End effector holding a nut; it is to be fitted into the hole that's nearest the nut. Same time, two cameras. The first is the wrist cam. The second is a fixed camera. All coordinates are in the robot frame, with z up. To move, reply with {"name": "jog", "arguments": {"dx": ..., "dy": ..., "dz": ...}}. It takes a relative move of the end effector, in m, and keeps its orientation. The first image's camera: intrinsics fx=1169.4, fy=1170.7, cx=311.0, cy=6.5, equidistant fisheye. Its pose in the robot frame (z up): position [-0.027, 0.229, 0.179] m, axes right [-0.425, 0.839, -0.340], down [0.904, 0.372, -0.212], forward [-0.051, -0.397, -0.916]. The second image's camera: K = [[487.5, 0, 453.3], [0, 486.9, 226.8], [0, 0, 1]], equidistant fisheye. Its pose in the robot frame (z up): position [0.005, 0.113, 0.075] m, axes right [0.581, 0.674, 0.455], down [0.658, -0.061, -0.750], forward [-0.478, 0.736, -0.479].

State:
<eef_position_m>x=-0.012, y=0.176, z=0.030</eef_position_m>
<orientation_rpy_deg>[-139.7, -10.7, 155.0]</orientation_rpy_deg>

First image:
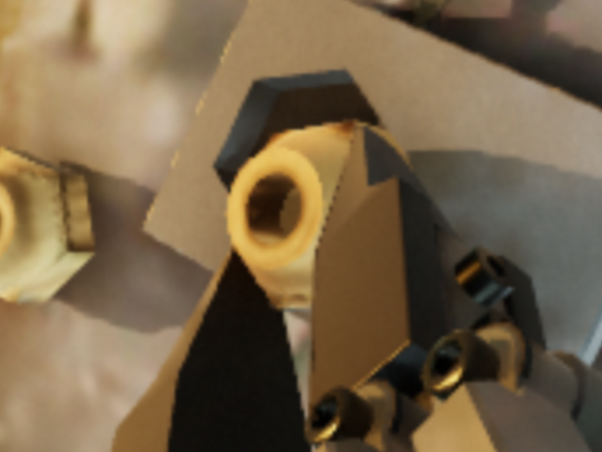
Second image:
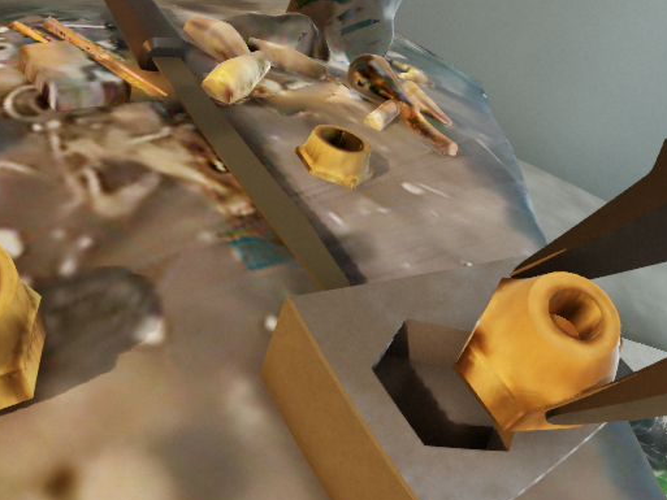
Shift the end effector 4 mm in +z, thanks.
{"name": "jog", "arguments": {"dx": 0.000, "dy": 0.000, "dz": 0.004}}

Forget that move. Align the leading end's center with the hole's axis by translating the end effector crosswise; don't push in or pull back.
{"name": "jog", "arguments": {"dx": -0.005, "dy": -0.013, "dz": 0.000}}

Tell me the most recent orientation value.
[-139.7, -10.7, 155.0]
